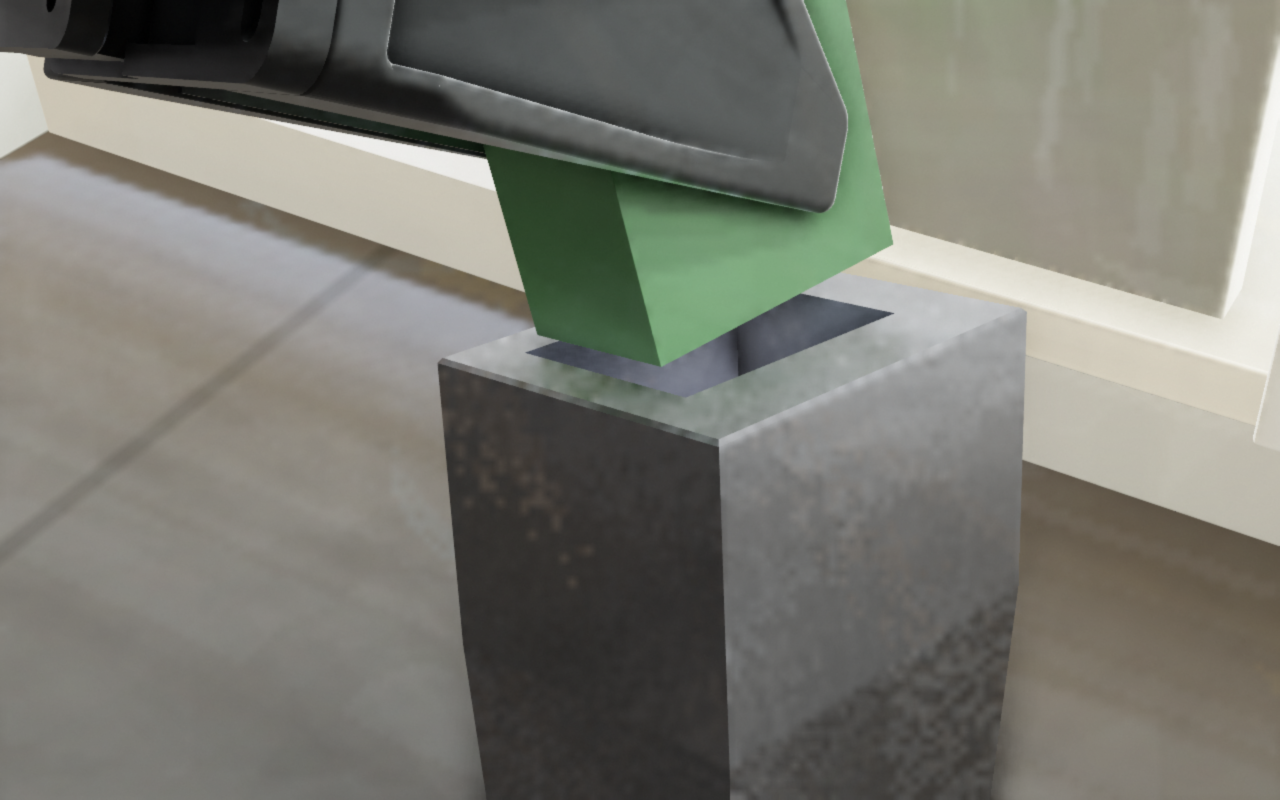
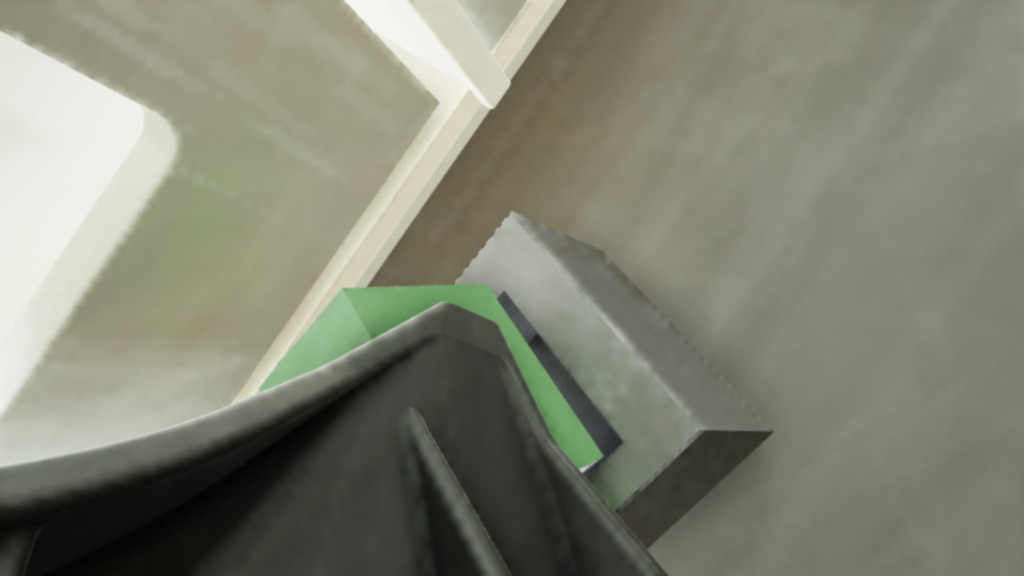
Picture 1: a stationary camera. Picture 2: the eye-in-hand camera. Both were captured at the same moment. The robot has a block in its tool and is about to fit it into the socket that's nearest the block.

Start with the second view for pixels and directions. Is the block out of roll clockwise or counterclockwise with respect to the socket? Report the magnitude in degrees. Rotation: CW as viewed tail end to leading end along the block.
clockwise, 8°
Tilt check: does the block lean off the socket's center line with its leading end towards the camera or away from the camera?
away
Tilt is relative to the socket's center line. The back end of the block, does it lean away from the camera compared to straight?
No
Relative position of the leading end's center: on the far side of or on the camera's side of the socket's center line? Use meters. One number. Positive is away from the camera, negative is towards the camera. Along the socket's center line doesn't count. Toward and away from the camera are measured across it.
-0.0001
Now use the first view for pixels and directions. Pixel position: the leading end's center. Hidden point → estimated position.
(715, 289)
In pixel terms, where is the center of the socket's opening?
(713, 332)
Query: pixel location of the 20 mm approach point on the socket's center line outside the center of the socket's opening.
(708, 177)
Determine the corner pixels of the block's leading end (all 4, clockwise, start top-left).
(537, 335), (759, 225), (894, 244), (661, 367)
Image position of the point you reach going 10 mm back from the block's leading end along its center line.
(697, 215)
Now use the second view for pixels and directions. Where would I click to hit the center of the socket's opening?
(514, 408)
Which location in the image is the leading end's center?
(497, 405)
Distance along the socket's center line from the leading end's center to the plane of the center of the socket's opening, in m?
0.0056 m
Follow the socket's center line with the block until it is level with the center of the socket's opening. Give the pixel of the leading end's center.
(515, 406)
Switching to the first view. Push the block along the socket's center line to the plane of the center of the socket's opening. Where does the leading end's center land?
(716, 332)
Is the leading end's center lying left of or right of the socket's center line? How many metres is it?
right, 0.0004 m
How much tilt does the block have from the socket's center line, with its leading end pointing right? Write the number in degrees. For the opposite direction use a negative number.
11
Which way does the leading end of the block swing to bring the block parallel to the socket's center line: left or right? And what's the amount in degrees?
left, 11°
